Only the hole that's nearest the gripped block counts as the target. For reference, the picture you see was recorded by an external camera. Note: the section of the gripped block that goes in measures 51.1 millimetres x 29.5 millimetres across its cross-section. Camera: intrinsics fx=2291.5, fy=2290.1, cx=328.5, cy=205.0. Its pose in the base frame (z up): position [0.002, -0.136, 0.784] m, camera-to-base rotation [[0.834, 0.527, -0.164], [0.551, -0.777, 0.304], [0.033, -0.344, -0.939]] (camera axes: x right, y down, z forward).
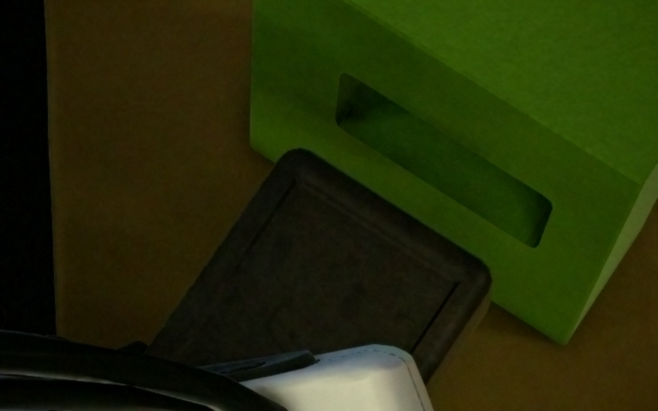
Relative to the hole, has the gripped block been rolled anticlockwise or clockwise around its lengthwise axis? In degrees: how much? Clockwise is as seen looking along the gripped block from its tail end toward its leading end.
0°

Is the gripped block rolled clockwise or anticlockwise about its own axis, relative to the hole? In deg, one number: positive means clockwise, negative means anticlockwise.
0

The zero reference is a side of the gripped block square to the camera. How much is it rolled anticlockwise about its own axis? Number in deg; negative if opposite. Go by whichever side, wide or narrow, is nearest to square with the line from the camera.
8
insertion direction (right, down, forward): [0.55, -0.78, 0.30]

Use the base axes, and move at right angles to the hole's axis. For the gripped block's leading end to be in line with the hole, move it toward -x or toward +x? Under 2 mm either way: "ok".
ok

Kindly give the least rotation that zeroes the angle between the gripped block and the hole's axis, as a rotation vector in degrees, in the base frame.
[-9, 0, 0]

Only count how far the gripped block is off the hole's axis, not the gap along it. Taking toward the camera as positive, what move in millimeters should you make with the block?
-11.2 mm

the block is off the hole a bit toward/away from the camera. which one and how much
toward, 11.2 mm

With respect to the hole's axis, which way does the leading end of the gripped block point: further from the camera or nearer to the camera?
nearer

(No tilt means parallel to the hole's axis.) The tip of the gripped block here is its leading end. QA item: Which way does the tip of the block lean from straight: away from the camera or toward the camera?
The tip leans 9° toward the camera.
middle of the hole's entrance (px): (440, 162)
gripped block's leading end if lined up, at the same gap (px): (391, 232)

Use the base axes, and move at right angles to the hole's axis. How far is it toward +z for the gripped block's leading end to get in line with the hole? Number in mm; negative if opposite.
-11.1

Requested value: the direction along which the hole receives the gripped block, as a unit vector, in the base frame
[0.00, 1.00, 0.00]
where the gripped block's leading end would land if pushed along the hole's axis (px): (448, 145)
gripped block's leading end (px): (398, 216)
